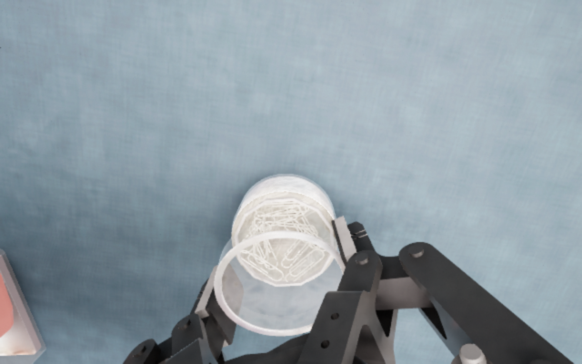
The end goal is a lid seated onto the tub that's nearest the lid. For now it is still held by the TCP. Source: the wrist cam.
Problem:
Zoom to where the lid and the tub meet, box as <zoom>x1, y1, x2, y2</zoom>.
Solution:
<zoom>180, 120, 410, 350</zoom>
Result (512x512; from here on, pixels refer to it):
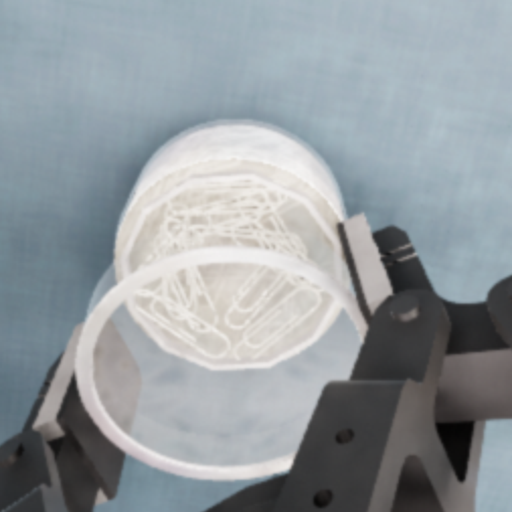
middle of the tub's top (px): (232, 277)
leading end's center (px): (228, 335)
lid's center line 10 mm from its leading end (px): (229, 369)
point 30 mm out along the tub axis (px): (225, 356)
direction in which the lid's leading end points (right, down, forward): [-0.04, -0.42, 0.91]
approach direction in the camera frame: [0.02, -0.32, 0.95]
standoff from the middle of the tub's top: 18 mm
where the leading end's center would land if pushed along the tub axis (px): (232, 289)
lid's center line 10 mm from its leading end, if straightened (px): (225, 364)

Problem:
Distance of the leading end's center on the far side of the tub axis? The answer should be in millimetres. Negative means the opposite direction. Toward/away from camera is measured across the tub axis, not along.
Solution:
3

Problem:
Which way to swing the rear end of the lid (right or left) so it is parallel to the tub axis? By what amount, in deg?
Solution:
4° left

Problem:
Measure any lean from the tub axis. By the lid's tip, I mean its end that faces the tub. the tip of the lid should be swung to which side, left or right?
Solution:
right

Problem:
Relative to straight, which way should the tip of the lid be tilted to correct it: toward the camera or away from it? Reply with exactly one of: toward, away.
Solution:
away

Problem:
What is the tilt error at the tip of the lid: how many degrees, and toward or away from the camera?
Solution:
6° toward the camera
